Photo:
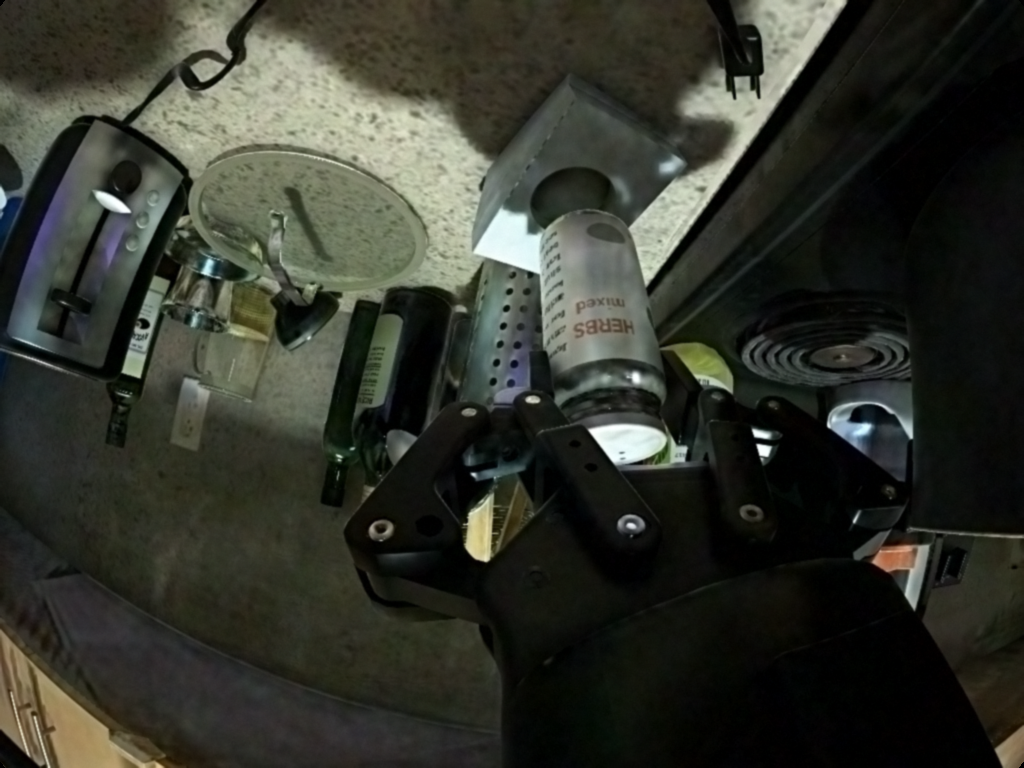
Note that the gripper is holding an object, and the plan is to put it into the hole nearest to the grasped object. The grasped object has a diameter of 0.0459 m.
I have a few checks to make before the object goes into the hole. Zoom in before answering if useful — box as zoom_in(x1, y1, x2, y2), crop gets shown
zoom_in(370, 160, 750, 540)
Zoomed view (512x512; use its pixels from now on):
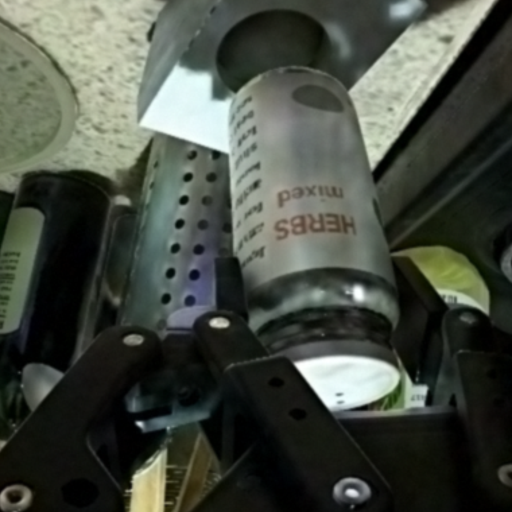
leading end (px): (290, 111)
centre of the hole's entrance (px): (274, 57)
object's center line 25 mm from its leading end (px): (298, 161)
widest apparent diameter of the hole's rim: 117 px
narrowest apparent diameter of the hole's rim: 90 px
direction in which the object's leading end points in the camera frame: [0.00, -0.87, 0.50]
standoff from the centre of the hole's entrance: 33 mm
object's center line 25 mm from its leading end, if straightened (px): (304, 160)
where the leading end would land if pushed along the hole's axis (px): (274, 57)
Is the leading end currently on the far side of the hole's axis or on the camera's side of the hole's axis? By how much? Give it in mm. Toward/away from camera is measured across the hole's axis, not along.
0 mm
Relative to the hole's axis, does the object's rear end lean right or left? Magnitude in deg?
4.8 degrees left
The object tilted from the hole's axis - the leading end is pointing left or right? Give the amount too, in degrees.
4.8 degrees right
